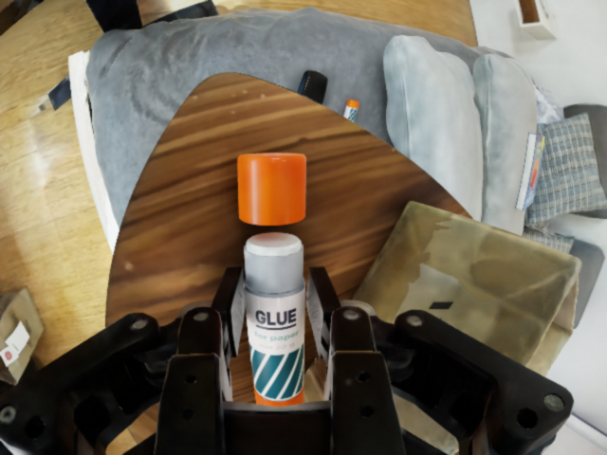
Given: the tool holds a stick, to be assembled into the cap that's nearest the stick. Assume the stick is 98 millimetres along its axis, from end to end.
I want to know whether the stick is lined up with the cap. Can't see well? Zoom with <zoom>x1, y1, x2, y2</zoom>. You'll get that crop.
<zoom>130, 150, 420, 440</zoom>
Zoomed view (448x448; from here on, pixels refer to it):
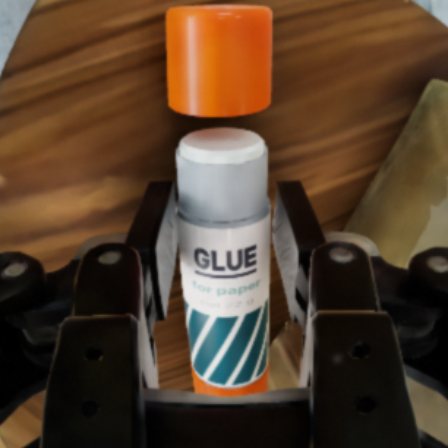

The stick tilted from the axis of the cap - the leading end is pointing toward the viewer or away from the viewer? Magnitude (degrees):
away, 3°

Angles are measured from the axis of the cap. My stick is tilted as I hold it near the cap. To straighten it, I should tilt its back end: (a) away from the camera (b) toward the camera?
a

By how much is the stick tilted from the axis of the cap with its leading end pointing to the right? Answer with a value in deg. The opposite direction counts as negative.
0

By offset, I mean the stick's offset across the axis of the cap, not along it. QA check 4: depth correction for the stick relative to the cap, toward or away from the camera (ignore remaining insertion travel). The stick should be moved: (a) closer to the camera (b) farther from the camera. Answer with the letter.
b

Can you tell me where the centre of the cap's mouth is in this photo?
(219, 102)

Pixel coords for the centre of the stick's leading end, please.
(221, 137)

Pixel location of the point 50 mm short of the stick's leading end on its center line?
(226, 292)

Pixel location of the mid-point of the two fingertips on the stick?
(223, 210)

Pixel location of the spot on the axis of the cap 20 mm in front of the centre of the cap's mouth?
(221, 171)

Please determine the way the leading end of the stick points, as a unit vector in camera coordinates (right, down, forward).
[0.01, -0.97, -0.25]

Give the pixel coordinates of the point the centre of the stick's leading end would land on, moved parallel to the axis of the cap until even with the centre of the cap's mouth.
(221, 106)

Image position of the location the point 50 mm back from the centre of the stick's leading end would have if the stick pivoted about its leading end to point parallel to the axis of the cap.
(227, 287)
